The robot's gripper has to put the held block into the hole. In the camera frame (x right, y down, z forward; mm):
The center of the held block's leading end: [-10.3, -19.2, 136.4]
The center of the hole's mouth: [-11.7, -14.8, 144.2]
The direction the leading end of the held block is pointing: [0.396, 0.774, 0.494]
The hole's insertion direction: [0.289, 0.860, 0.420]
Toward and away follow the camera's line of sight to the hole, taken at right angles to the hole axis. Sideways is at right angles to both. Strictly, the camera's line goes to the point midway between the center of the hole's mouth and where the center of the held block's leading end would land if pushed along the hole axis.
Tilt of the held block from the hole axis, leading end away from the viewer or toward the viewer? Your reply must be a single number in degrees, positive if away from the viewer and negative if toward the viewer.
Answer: 5
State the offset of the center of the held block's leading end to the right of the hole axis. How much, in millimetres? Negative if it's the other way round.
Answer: 3
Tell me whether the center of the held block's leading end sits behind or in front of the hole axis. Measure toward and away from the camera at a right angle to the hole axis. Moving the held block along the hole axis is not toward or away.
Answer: in front
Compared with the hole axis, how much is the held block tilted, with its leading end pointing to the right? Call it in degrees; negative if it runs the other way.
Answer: 8
